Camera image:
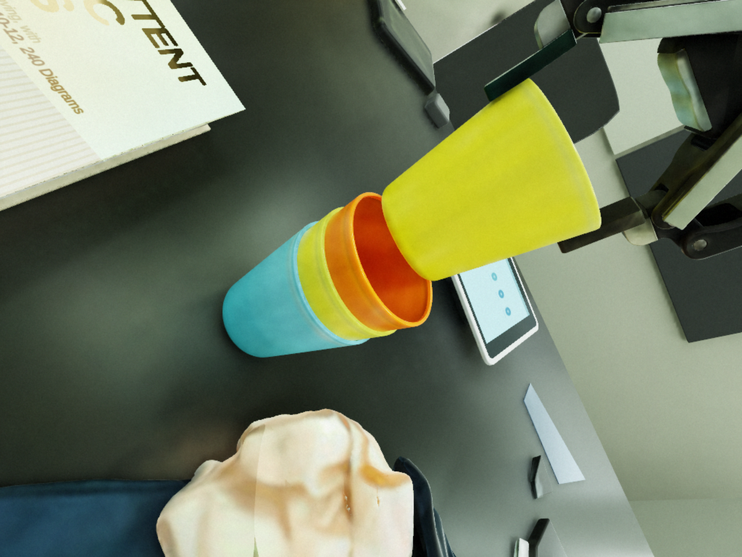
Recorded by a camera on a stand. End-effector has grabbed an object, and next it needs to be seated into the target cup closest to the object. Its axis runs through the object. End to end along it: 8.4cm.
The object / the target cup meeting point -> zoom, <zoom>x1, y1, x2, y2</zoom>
<zoom>330, 80, 650, 400</zoom>
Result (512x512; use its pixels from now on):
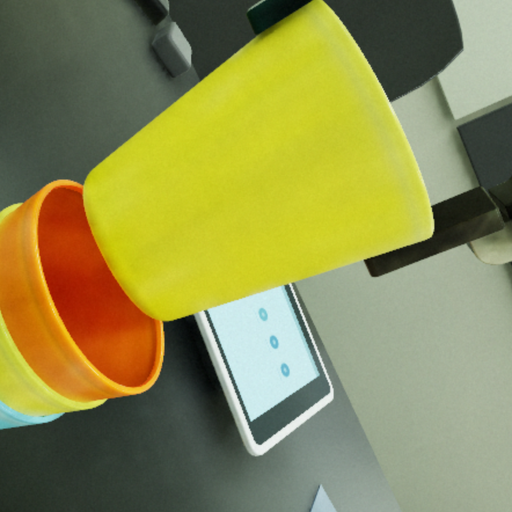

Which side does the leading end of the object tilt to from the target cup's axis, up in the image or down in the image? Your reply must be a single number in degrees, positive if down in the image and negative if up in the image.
4

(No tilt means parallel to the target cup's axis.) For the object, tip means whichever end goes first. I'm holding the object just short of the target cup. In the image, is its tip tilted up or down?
Down

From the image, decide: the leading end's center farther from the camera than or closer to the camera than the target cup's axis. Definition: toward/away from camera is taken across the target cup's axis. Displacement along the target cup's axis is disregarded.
farther

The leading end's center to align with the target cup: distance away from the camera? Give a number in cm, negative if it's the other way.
-0.44

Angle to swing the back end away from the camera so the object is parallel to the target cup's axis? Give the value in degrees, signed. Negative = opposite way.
-9

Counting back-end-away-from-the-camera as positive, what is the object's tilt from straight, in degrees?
9 degrees

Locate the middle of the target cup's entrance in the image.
(106, 283)

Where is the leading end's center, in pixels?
(120, 251)

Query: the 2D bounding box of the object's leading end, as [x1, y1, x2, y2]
[79, 184, 158, 320]

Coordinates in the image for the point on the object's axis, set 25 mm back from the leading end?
(186, 216)

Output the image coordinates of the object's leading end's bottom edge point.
(155, 319)

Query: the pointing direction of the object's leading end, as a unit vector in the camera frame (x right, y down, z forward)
[-0.83, 0.42, 0.37]

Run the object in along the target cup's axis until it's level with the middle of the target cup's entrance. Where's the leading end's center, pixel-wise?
(102, 260)

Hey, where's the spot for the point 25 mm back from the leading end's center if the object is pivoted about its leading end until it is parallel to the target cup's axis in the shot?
(186, 221)
